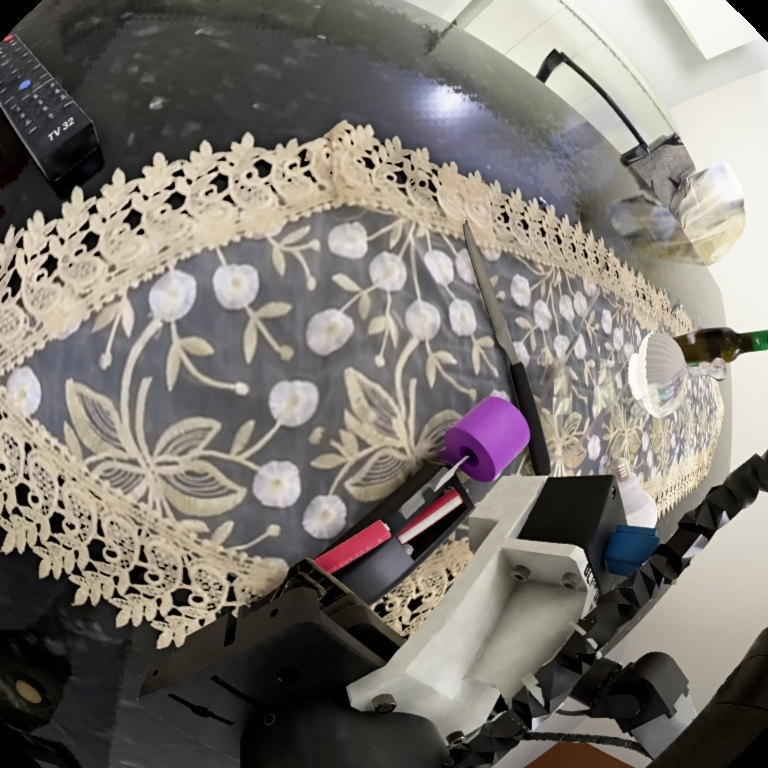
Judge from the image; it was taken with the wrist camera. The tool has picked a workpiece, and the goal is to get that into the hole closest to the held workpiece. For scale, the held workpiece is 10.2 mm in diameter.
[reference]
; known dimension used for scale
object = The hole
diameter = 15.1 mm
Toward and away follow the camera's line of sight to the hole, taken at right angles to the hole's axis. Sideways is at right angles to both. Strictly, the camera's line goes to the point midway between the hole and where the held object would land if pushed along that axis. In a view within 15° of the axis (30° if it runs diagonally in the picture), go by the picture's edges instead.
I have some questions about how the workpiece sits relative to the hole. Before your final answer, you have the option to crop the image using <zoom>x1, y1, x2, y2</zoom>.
<zoom>330, 390, 530, 590</zoom>
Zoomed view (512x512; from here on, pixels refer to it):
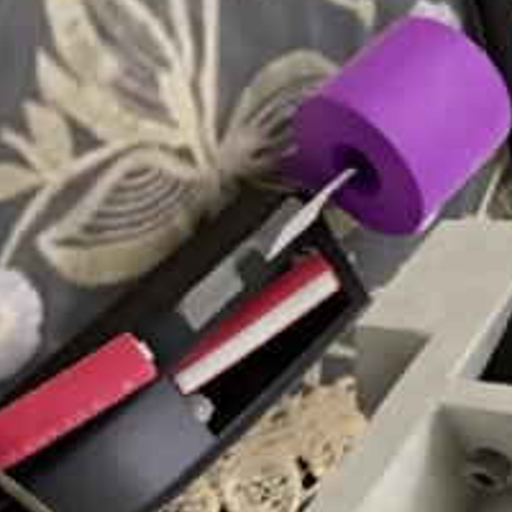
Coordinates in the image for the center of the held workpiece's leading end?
(147, 349)
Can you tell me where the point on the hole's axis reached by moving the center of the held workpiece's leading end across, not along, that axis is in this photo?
(146, 350)
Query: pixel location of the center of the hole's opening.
(355, 169)
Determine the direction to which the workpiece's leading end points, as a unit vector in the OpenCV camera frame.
[0.83, -0.52, 0.19]
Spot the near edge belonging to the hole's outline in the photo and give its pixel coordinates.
(367, 158)
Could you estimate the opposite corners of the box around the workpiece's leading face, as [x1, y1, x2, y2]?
[133, 328, 162, 370]
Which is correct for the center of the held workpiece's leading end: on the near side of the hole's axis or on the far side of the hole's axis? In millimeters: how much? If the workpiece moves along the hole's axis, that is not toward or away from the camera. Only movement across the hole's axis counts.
near side, 2 mm
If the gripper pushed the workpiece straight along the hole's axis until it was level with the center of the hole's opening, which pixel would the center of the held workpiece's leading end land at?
(358, 167)
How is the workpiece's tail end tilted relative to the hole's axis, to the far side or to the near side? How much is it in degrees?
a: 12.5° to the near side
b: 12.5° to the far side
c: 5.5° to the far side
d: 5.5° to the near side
b
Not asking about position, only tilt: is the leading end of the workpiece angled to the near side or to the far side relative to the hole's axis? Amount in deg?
near side, 12.5°
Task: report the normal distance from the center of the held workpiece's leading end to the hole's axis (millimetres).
2 mm
